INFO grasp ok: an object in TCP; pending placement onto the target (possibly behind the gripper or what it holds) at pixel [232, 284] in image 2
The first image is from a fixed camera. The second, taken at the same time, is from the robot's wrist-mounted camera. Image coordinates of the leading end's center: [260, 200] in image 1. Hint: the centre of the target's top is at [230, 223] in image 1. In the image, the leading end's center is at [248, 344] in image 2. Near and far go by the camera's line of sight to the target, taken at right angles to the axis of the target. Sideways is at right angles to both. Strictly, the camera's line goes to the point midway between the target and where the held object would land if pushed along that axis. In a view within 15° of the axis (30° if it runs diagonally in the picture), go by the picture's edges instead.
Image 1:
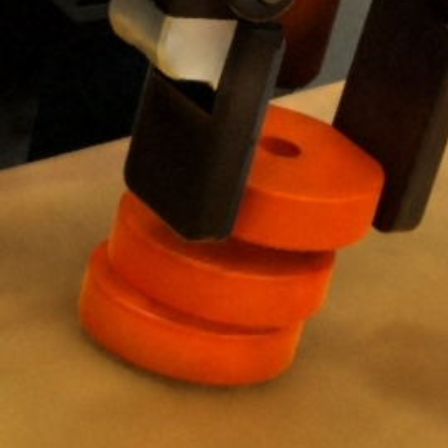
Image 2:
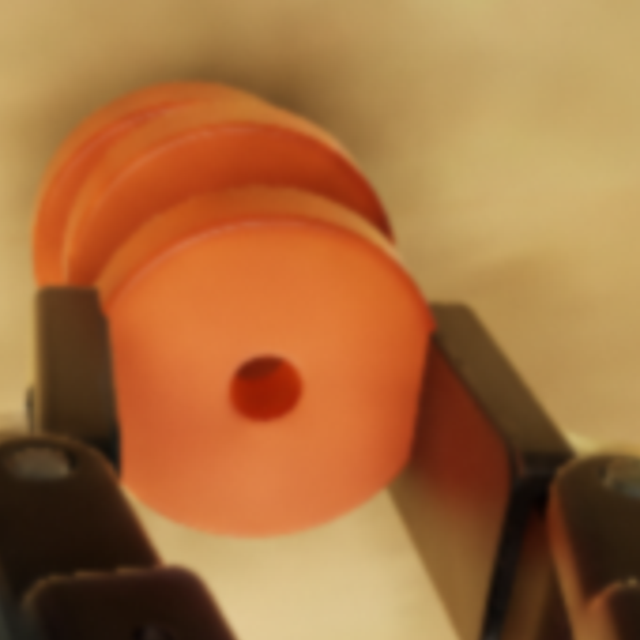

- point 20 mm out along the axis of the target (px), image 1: [260, 114]
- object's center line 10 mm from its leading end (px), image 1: [276, 146]
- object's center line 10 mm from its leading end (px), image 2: [262, 385]
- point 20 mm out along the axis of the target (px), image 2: [259, 359]
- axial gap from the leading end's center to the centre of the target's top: 6 mm
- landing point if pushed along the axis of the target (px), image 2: [240, 321]
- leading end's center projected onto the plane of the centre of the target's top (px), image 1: [251, 235]

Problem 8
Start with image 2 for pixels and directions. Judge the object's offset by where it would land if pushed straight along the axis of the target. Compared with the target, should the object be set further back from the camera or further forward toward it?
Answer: Further forward

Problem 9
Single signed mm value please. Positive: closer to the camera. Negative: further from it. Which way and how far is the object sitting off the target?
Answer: -5

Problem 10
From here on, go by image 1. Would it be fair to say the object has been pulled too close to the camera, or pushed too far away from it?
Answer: pulled

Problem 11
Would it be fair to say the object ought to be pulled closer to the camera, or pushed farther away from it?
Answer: pushed
